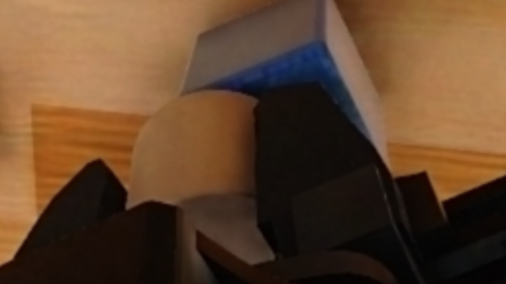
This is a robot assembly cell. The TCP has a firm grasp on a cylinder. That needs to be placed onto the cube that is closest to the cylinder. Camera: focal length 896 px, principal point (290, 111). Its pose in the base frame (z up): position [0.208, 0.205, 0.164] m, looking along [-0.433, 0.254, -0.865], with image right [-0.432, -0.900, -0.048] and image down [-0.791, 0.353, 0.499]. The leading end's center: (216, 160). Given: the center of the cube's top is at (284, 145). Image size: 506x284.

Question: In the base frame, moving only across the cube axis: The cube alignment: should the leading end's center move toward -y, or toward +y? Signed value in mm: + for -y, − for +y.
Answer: +11.5
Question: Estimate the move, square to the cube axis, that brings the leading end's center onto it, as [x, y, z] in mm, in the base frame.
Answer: [-3.3, -11.5, 0.0]
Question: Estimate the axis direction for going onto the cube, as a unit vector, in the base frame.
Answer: [0.00, 0.00, -1.00]
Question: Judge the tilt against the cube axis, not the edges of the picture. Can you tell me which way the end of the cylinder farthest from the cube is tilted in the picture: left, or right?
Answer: Right
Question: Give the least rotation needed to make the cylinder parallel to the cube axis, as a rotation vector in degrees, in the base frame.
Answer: [-7, 3, 0]
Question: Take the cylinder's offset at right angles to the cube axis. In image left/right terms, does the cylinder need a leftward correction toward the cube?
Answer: No
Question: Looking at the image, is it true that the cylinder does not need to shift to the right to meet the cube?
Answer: No
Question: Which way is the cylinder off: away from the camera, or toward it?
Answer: away
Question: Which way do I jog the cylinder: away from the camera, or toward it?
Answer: toward
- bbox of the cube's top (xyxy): [170, 43, 393, 234]
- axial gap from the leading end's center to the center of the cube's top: 2.4 mm
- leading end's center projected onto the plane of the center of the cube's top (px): (218, 153)
